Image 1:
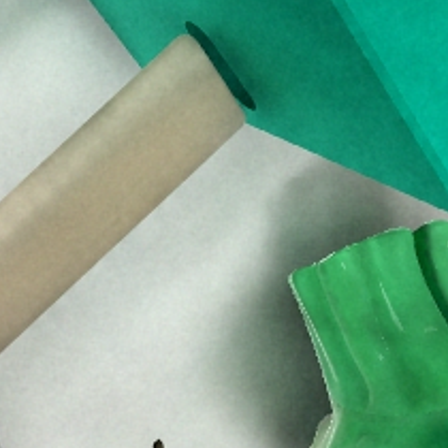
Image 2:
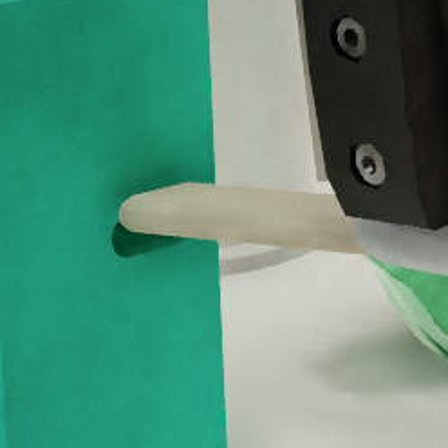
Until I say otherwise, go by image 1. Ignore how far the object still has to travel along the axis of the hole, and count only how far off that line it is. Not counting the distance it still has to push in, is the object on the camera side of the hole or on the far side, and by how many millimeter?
On the camera side, 3.8 mm.
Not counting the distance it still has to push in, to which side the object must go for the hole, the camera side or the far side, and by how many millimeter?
To the far side, 3.8 mm.
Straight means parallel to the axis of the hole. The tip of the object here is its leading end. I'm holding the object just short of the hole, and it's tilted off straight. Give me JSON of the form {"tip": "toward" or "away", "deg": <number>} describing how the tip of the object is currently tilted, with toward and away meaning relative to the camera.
{"tip": "away", "deg": 6}
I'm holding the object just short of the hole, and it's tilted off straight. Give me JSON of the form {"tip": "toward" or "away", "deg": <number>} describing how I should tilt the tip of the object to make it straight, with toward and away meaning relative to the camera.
{"tip": "toward", "deg": 6}
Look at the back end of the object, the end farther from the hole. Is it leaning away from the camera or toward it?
Toward it
